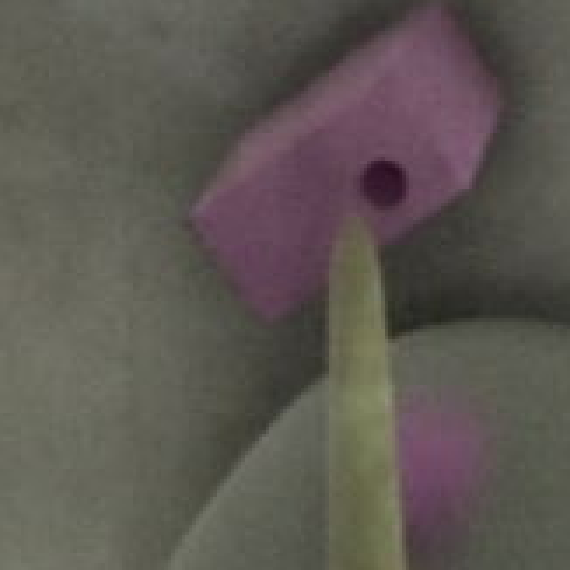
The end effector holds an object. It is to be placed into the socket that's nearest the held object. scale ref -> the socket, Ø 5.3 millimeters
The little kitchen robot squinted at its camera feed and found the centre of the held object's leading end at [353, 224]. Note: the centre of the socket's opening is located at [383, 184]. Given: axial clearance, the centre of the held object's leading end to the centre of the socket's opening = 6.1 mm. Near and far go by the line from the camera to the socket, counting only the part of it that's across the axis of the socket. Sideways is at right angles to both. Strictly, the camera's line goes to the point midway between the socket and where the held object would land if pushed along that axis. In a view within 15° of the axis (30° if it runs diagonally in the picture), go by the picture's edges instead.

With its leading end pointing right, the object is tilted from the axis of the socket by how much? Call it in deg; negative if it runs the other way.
-9

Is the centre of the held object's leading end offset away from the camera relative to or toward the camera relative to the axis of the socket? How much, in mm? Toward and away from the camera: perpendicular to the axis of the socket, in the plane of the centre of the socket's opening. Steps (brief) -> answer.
Leading end at [353, 224], socket at [383, 184]
Gap along the axis ≈ 6.1 mm
Pushed straight in, it lands at [362, 205]
Its miss has a component of 28.8 px away from the camera
Scale that way ≈ 8.77 px/mm
Offset = 28.8 / 8.77 = 3.3 mm
So: Away, 3.3 mm

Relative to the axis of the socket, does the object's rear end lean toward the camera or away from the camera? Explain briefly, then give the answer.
Leading end at [353, 224]
50 mm back along its center line: [359, 390]
If it were straight, that would be at [260, 402]
The difference has a component of 55.2 px toward the camera
At about 9.88 px/mm, that's 55.2 / 9.88 = 5.6 mm
Its rear end leans asin(5.6 / 50) = 6° that way, so its leading end points away from the camera
So: Toward

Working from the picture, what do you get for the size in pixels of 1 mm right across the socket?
9.2
